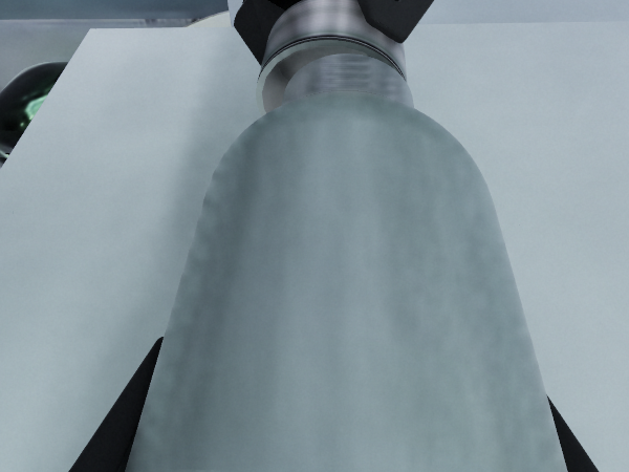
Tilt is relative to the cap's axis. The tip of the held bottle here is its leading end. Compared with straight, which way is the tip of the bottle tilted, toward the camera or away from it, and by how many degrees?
Away from the camera, 4°

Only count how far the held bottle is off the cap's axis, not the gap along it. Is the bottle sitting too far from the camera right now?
No

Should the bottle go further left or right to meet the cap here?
left

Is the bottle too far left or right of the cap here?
right
